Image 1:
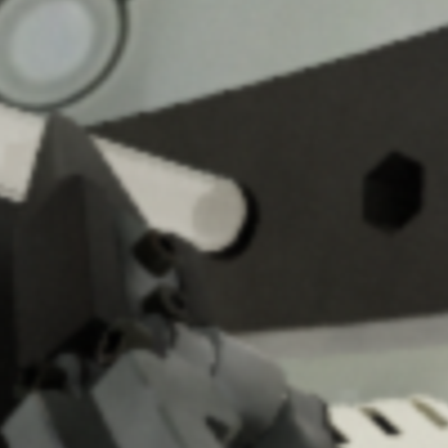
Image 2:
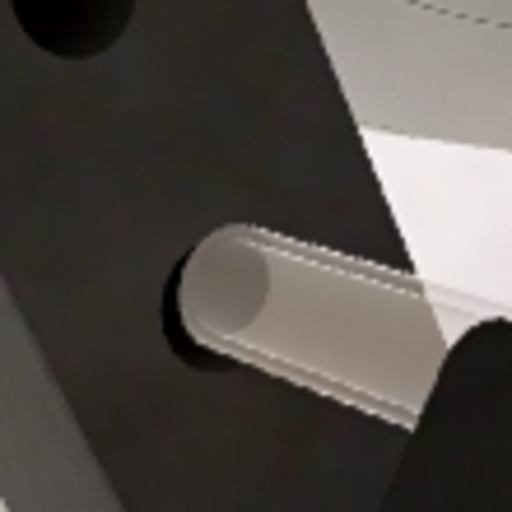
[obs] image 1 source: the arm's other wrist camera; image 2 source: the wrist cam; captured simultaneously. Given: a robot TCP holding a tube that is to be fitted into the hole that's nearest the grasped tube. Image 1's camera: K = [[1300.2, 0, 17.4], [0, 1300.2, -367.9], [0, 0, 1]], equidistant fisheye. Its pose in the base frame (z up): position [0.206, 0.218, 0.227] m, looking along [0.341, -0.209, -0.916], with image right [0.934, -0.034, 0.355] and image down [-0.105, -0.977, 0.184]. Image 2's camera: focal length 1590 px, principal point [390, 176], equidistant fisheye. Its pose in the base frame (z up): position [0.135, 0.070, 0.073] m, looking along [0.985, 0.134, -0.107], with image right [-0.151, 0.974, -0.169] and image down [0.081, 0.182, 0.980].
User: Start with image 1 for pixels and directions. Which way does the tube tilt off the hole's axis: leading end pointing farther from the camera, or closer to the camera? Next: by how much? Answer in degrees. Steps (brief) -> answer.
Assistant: If it were straight, the tube would be seen about 49° from end-on
It's seen about 40° from end-on
Its back end leans 49 - 40 = 9° closer to the camera, so its leading end points farther from the camera
=> farther, 9 deg
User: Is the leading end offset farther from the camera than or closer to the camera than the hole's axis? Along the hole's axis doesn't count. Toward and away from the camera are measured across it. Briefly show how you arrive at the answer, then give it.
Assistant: Image 1: leading end at [214, 215], hole at [229, 222]
Image 2: leading end at [231, 287], hole at [218, 306]
Let g be the gap along the axis, d the offset away from image 1's camera, and s the offset downward in image 1
s ≈ -0.7 mm
In image 1 it looks 2.8 mm out along the axis: 0.75 g + 0.67 d = 2.8
In image 2 it looks -2.1 mm across the axis (down is positive): -0.91 d + 0.41 s = -2.1
Solving: g = 2.0 mm, d = 2.0 mm
=> farther
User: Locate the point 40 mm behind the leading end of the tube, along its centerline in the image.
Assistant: [48, 165]
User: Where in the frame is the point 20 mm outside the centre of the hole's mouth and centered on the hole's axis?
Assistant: [139, 201]
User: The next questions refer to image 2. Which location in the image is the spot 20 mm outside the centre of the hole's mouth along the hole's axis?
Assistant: [338, 326]
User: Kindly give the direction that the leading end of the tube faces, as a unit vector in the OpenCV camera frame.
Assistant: [-0.68, -0.16, 0.72]
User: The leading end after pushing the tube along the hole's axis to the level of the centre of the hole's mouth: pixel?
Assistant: [220, 286]
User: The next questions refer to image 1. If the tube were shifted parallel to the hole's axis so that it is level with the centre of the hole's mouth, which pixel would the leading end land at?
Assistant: [223, 216]
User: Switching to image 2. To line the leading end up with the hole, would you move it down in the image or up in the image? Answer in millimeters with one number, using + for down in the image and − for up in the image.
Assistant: 2.1
